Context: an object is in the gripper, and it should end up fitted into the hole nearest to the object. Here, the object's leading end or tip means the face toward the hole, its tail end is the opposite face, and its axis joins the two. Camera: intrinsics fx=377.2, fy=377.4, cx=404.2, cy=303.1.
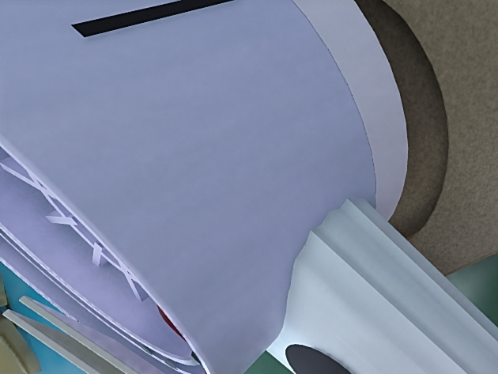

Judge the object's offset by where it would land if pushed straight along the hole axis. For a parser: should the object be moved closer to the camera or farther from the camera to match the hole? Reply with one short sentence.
It should be moved farther from the camera.
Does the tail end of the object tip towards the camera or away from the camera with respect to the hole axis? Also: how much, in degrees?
11.9° away
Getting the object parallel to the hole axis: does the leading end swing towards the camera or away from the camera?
Away
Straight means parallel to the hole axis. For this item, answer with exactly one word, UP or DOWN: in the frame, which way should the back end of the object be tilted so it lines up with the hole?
UP
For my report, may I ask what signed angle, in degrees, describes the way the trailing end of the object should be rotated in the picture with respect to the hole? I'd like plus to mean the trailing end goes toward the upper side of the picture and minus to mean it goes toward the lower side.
+12.2°
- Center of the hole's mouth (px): (321, 144)
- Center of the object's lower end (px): (287, 119)
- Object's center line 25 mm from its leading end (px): (199, 168)
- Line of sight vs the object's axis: 49.0°
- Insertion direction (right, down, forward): [0.35, -0.49, 0.80]
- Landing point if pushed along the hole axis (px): (319, 113)
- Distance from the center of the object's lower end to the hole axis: 7.4 mm
